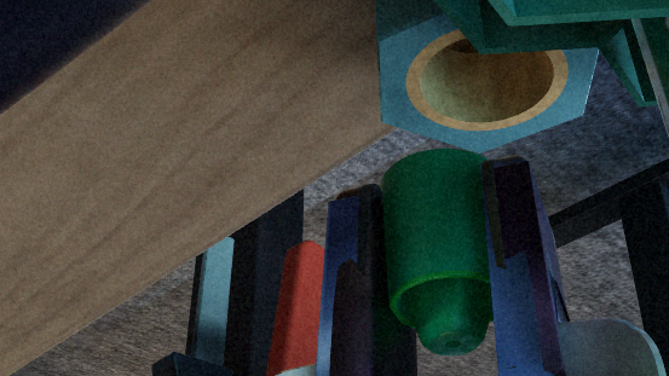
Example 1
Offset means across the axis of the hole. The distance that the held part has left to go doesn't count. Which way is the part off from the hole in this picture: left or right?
left
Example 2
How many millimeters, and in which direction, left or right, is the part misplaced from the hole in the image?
8.9 mm, left
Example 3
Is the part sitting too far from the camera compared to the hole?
Yes
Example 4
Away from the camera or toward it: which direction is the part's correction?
Toward the camera.
